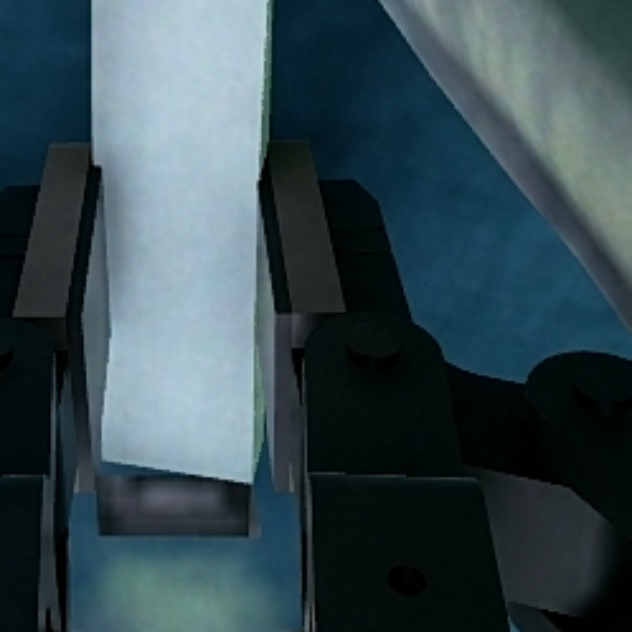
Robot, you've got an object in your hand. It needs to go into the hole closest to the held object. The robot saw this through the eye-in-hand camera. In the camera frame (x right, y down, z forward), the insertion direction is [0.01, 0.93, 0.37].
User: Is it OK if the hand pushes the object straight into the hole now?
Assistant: No. Roll the object 15 degrees counterclockwise, as seen from its back end. Shift the object 0.9 mm left and 5.1 mm away from the camera. Then push it straight in.
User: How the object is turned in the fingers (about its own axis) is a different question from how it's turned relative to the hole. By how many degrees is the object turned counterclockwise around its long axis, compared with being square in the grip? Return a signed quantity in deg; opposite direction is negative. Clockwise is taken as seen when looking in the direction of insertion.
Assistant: -13
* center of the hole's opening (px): [176, 505]
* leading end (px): [183, 451]
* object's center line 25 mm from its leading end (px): [185, 279]
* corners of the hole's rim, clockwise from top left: [96, 475], [253, 475], [261, 536], [94, 536]
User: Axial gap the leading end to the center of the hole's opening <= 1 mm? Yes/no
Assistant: no
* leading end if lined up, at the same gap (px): [177, 426]
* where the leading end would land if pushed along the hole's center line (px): [182, 531]
